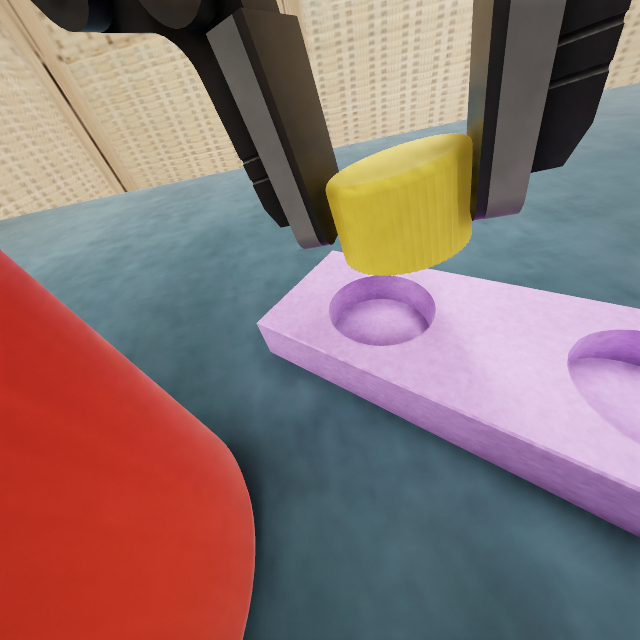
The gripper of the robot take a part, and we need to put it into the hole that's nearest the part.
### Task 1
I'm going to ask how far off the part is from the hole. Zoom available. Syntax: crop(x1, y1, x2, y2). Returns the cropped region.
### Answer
crop(220, 100, 570, 450)
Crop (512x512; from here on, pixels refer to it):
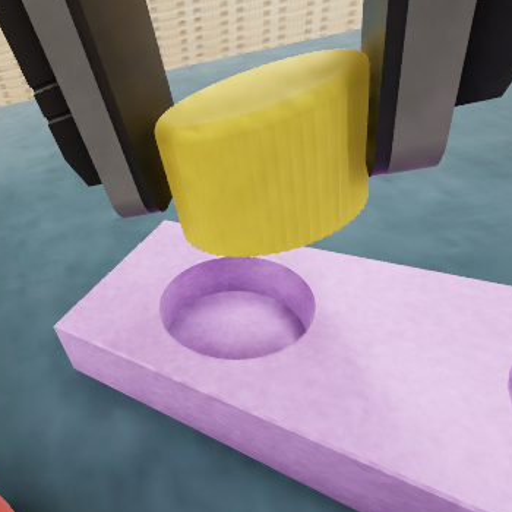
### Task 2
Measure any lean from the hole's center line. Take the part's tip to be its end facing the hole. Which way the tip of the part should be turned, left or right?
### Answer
It should be turned to the left.
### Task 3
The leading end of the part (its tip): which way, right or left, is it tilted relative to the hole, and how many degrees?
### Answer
Right, 10°
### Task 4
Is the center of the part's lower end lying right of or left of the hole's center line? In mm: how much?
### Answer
right, 5.8 mm
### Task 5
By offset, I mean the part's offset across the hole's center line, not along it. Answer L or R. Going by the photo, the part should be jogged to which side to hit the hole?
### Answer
L
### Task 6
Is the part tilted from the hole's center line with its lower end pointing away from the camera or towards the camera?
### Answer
towards
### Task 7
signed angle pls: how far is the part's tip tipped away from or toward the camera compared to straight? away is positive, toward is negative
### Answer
-3°
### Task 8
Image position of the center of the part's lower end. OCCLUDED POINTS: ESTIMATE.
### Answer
x=267, y=208
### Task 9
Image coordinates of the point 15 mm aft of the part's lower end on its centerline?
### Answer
x=254, y=115
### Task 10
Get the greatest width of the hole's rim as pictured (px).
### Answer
157 px
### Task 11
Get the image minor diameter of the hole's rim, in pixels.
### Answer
103 px
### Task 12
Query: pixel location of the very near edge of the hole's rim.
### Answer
x=229, y=359
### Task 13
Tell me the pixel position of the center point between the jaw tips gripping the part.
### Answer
x=253, y=126
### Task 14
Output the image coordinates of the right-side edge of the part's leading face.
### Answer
x=366, y=188
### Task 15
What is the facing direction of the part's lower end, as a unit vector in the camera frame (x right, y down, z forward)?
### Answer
[0.33, 0.73, 0.60]
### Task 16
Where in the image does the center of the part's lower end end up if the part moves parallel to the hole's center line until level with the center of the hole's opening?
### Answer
x=261, y=301
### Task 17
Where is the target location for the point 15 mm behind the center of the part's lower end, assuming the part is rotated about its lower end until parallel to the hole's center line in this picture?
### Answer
x=273, y=112
